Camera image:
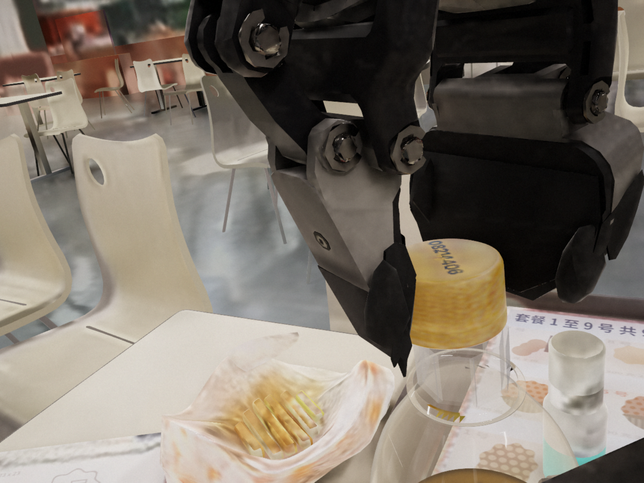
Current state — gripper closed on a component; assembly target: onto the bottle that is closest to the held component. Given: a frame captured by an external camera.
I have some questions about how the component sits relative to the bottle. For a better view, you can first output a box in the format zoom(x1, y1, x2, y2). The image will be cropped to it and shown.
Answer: zoom(340, 220, 540, 420)
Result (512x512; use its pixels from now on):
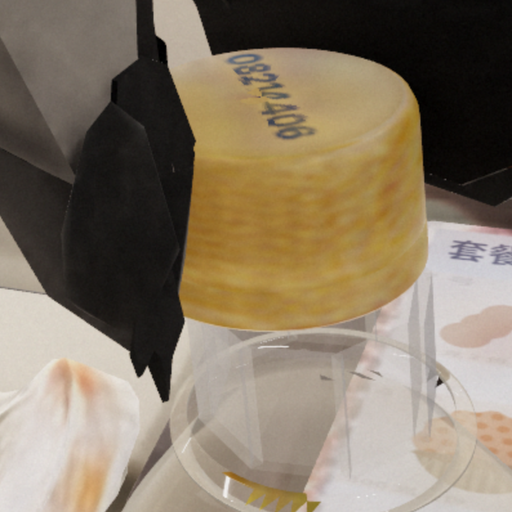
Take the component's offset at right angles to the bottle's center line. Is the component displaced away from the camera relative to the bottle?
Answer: Yes
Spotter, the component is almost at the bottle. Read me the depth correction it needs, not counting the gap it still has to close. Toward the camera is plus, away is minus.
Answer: +4 mm
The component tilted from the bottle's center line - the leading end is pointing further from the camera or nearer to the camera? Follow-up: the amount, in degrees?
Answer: 2.9 degrees nearer
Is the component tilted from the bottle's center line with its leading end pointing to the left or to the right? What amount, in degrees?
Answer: 0.0 degrees
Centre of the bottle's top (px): x=308, y=289
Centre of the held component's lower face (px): x=275, y=254
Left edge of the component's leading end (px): x=129, y=260
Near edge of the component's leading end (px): x=279, y=334
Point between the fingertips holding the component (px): x=261, y=252
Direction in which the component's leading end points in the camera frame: [0.15, 0.93, 0.35]
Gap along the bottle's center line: 1 mm
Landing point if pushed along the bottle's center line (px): x=276, y=266
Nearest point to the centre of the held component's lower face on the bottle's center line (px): x=307, y=276
